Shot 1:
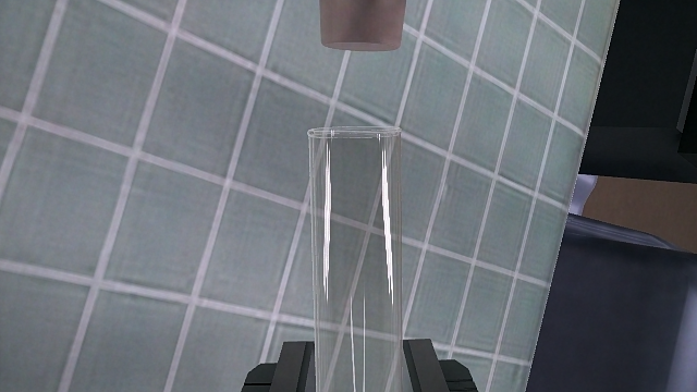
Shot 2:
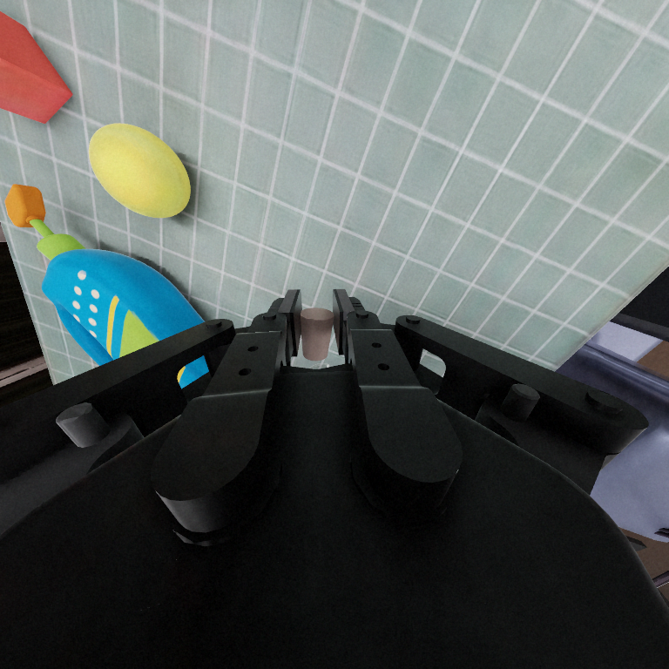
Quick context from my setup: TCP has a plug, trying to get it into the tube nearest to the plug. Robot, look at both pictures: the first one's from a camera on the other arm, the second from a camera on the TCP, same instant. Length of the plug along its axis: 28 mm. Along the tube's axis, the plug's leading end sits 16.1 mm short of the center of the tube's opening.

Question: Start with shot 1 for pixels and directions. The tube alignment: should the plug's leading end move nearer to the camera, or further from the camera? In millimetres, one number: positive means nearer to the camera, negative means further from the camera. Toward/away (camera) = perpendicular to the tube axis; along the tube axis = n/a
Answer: -6.2

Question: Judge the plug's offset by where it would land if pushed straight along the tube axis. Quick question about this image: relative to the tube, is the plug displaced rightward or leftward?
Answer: It's displaced rightward.

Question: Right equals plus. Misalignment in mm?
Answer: 1.5 mm

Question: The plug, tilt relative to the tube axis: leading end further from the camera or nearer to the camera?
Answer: Nearer

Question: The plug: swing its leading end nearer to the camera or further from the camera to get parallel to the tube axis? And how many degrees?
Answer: Further, 3°

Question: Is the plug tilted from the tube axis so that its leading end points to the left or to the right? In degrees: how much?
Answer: Left, 4°

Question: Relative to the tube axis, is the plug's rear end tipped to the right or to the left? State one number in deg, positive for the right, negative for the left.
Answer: 4
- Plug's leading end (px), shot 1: (360, 47)
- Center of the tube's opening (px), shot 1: (354, 129)
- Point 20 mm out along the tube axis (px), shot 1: (352, 29)
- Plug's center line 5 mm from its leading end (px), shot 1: (361, 20)
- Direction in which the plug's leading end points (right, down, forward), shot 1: [-0.04, 0.99, 0.10]
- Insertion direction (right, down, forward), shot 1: [0.02, 0.99, 0.15]
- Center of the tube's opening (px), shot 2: (322, 370)
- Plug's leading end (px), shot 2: (315, 354)
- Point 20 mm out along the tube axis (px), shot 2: (321, 344)
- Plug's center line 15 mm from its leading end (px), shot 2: (316, 333)
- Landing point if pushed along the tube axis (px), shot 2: (316, 375)
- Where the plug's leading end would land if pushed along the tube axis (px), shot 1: (362, 130)

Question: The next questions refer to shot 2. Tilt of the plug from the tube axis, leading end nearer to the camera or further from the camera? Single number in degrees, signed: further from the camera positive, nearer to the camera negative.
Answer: 1

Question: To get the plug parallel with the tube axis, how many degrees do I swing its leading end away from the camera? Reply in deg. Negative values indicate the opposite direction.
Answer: -1

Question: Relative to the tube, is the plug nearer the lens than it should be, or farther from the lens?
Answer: Nearer

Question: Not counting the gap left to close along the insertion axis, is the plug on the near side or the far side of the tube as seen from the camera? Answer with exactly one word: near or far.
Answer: near
